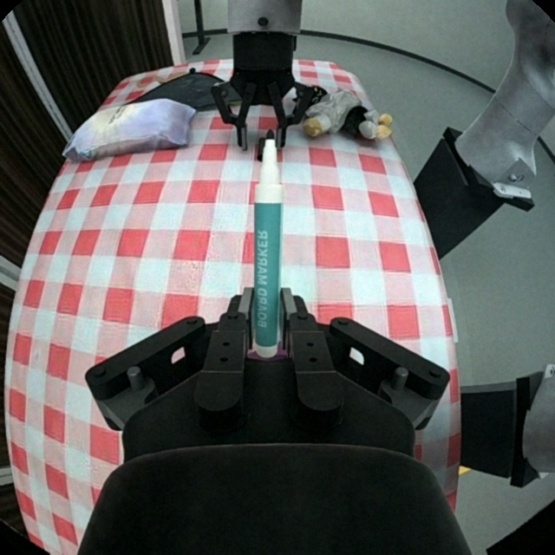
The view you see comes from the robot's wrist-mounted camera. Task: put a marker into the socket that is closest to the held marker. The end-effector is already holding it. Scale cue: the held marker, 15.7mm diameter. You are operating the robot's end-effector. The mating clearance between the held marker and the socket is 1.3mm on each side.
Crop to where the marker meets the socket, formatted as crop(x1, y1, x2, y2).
crop(180, 250, 330, 400)
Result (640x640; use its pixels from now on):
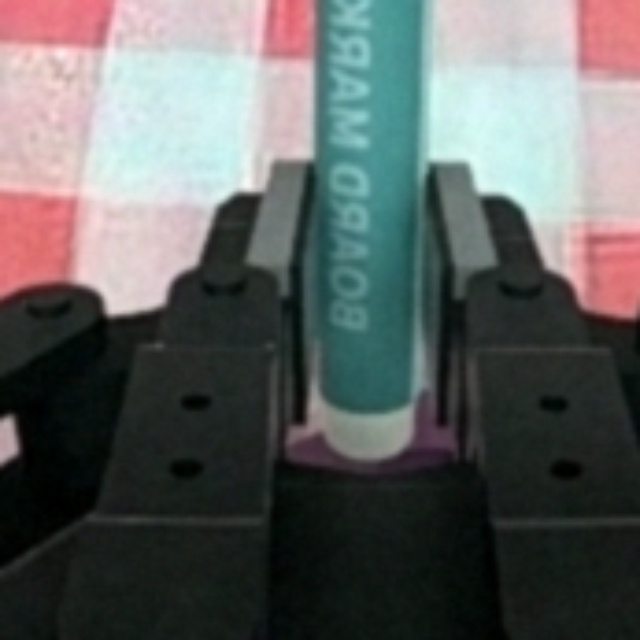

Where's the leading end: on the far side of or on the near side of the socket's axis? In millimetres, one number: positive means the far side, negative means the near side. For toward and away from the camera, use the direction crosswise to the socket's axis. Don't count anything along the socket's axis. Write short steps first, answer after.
Leading end at (368, 436), socket at (431, 471)
Gap along the axis ≈ 7.1 mm
Pushed straight in, it lands at (368, 477)
Its miss has a component of 7.1 px to the near side
Scale that way ≈ 2.65 px/mm
Offset = 7.1 / 2.65 = 2.7 mm
Answer: -2.7

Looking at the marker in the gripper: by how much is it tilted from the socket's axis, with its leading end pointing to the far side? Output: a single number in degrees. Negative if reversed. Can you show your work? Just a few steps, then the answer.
If it were straight, the marker would be seen about 66° from end-on
It's seen about 53° from end-on
Its rear end leans 66 - 53 = 13° to the near side, so its leading end points to the far side
Answer: 13
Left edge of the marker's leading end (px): (324, 435)
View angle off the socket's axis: 65°
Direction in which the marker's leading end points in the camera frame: [-0.03, 0.94, 0.35]
